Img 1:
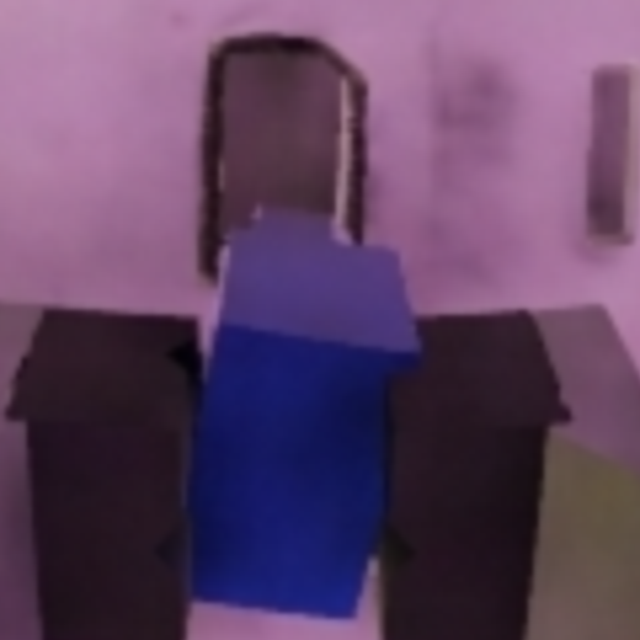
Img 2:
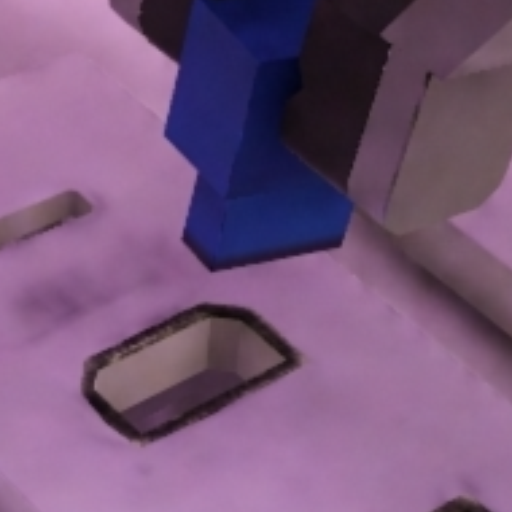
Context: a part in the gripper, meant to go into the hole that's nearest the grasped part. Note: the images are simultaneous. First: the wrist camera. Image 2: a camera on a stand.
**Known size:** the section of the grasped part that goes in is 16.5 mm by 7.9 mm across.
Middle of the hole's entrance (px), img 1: (283, 166)
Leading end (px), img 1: (288, 303)
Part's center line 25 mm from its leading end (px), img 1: (286, 471)
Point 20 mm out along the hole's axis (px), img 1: (289, 218)
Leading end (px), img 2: (257, 238)
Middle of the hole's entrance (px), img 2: (186, 366)
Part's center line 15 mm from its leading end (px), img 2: (290, 115)
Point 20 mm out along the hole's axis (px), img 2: (198, 218)
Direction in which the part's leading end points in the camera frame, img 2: [-0.25, 0.75, 0.61]
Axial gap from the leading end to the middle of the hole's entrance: 13 mm
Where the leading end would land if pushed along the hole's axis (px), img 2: (247, 332)
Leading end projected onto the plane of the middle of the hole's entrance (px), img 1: (284, 260)
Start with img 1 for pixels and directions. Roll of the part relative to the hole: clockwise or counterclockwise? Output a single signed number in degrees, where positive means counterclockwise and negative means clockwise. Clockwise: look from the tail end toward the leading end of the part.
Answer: -7
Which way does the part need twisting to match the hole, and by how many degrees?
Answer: Counterclockwise, 7°
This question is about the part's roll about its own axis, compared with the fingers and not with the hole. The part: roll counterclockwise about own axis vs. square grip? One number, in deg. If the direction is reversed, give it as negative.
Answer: -9
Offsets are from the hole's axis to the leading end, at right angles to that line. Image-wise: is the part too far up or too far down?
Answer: Too far down
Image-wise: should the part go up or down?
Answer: Up
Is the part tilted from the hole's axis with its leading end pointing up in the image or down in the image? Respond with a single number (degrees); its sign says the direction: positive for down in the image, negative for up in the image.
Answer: -9
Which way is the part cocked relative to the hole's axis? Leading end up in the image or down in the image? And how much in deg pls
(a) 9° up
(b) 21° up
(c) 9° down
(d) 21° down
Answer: a
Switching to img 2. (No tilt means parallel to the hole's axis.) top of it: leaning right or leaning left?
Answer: right
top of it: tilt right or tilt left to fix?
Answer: left
